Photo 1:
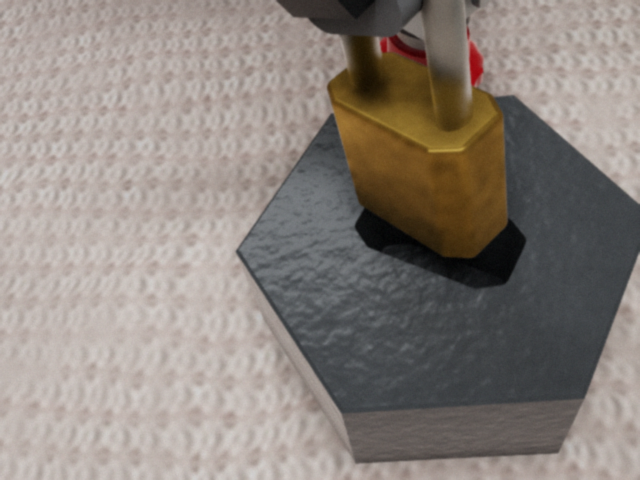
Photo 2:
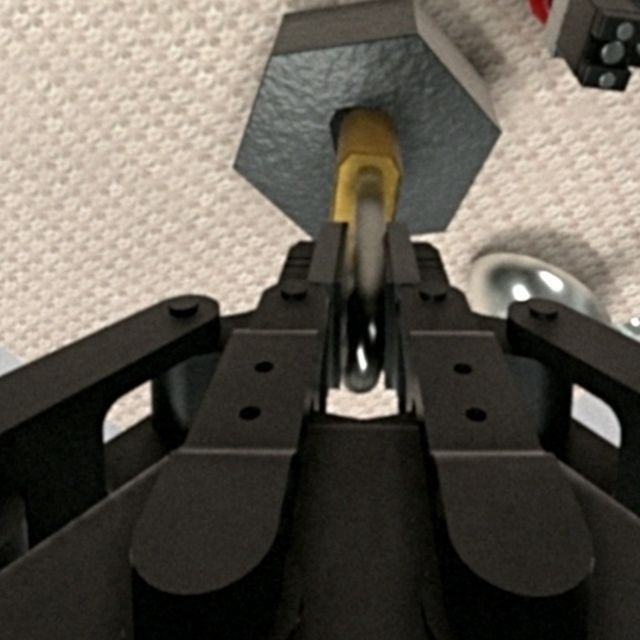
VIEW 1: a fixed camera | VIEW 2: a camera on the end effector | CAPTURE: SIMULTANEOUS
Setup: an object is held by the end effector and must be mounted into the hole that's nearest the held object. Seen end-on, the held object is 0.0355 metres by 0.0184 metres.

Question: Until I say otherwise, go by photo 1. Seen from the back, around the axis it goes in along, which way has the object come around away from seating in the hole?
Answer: Clockwise

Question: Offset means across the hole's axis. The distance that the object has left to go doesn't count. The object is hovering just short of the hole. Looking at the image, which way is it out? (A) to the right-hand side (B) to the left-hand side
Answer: B

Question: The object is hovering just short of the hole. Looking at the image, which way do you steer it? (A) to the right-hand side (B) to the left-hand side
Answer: A

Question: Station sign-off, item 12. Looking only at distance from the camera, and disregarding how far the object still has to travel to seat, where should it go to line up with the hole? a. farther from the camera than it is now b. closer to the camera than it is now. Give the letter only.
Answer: b

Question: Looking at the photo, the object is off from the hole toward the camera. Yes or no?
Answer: No

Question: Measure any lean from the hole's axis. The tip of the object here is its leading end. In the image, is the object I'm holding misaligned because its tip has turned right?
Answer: Yes

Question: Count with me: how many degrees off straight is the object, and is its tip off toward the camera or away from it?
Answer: 5 degrees, toward the camera.

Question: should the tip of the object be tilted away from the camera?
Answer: yes

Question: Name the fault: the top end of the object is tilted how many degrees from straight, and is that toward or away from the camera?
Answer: 5 degrees away from the camera

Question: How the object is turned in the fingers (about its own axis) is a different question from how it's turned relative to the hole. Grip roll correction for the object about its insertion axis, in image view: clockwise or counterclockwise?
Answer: counterclockwise

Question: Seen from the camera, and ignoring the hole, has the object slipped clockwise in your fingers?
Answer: Yes
